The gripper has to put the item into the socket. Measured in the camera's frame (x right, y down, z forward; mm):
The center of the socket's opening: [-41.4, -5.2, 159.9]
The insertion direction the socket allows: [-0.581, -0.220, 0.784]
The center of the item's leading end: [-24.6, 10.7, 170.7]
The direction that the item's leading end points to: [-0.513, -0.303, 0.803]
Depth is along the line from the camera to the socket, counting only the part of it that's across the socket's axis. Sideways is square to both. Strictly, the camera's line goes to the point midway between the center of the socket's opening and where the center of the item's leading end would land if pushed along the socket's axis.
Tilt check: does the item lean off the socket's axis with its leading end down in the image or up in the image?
Up

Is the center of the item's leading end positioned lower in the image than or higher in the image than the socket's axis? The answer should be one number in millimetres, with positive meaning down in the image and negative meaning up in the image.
4.7

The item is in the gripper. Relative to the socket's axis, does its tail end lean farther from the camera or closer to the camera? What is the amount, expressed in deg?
1° closer

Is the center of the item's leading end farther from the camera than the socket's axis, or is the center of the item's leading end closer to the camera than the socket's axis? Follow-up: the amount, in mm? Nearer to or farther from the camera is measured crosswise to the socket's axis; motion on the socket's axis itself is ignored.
24.6 mm farther
